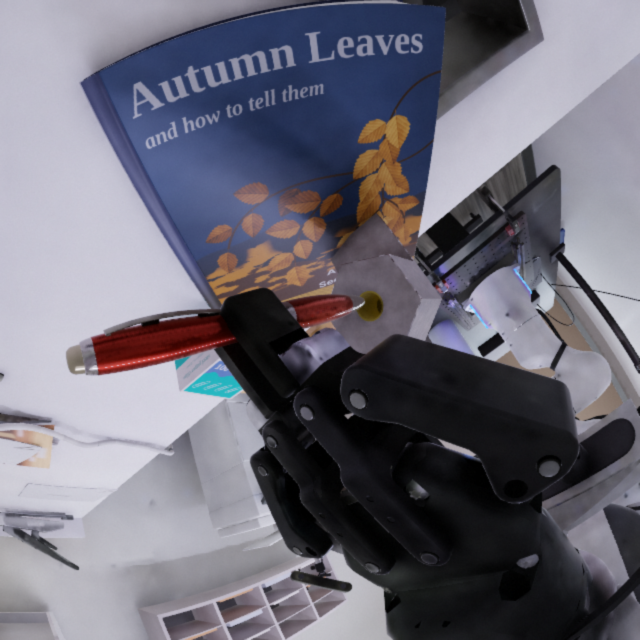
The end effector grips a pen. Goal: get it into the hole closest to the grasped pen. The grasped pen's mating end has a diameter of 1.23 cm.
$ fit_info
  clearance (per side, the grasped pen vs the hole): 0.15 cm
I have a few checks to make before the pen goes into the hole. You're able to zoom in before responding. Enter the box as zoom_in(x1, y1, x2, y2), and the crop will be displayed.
zoom_in(310, 240, 430, 360)
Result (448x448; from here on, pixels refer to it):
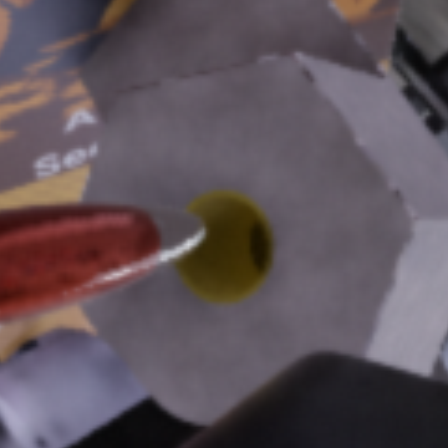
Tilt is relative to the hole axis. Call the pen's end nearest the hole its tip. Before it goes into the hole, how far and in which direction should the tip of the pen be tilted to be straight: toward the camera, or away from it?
6° away from the camera
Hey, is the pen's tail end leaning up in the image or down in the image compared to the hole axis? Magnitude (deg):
5° down
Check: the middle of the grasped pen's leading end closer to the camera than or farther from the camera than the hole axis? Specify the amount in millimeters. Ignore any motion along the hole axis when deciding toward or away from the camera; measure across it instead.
2.3 mm closer
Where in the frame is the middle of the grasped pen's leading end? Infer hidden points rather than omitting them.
(196, 229)
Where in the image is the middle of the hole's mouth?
(222, 247)
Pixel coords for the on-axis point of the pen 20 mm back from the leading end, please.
(107, 246)
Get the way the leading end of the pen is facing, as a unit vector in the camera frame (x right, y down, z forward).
[0.67, -0.15, 0.73]
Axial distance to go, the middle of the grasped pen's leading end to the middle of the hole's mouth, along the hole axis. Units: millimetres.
12.4 mm
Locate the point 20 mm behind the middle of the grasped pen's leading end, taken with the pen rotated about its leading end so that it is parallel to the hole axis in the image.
(120, 231)
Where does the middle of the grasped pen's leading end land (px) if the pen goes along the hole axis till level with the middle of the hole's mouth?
(235, 228)
